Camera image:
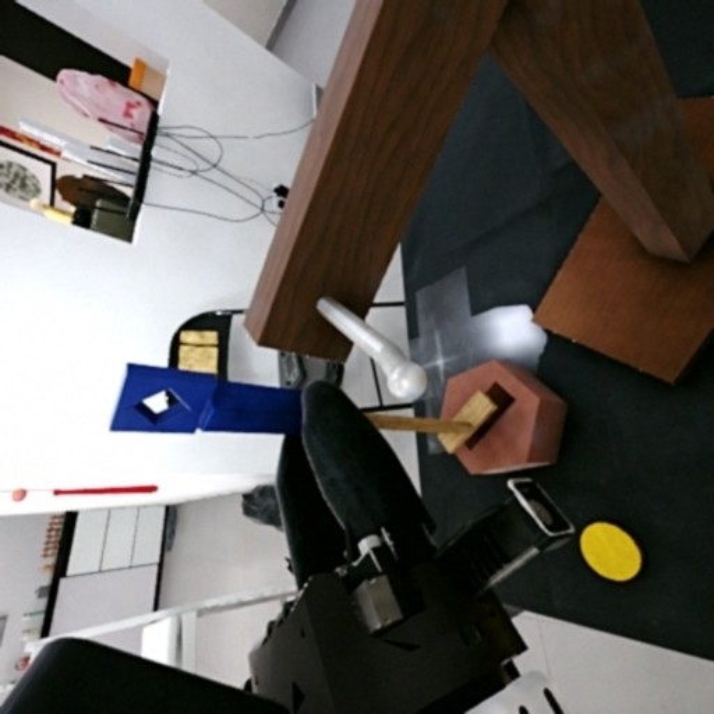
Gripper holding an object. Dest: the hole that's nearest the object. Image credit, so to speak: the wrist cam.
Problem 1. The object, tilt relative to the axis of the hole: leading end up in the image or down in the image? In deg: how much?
0 degrees
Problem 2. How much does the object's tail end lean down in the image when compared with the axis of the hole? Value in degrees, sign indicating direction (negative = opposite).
0
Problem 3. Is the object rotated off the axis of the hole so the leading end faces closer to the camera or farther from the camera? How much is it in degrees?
0 degrees
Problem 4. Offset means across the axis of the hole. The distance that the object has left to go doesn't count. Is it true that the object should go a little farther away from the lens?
Yes
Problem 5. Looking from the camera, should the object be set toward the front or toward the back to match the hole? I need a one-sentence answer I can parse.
It should be set toward the back.
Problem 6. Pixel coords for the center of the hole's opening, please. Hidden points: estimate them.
x=482, y=416
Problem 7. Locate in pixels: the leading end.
x=468, y=422
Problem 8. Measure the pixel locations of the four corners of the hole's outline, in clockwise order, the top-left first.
x=495, y=380, x=515, y=399, x=470, y=451, x=453, y=431
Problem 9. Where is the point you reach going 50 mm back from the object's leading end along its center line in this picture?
x=416, y=418
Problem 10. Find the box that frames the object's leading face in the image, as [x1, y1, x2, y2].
[441, 390, 498, 453]
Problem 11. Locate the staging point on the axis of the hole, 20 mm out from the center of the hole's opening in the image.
x=465, y=414
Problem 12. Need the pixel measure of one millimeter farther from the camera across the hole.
1.3
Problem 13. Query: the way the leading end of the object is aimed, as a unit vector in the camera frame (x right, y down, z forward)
[0.77, 0.16, 0.61]
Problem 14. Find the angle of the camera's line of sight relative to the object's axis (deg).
34 degrees
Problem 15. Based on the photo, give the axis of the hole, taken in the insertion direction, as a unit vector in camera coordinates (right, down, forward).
[0.77, 0.17, 0.61]
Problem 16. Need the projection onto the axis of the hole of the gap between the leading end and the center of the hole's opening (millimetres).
19.1 mm
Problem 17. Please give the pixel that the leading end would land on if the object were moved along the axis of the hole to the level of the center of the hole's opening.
x=484, y=424
